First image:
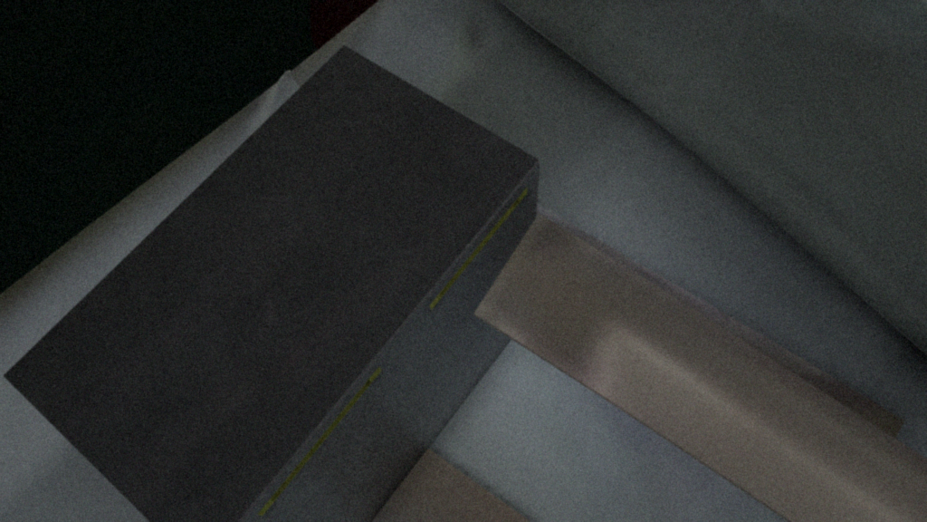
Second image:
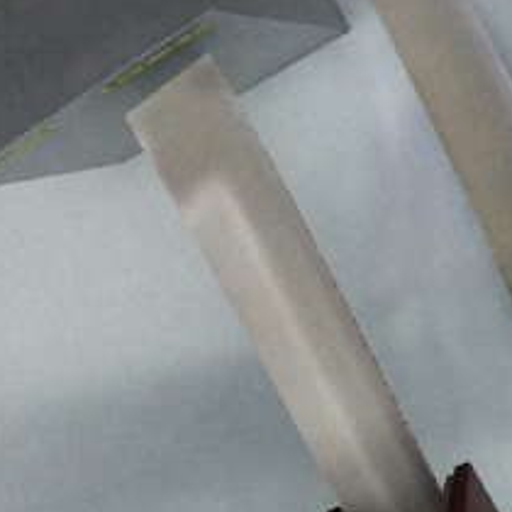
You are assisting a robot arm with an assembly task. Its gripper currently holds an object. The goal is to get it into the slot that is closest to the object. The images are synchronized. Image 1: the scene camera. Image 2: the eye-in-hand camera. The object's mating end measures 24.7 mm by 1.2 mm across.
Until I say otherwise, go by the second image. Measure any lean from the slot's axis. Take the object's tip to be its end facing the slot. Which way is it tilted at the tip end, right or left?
left
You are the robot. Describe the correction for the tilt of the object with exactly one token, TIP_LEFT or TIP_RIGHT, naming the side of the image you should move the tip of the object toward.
TIP_RIGHT
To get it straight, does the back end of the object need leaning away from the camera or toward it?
Toward the camera
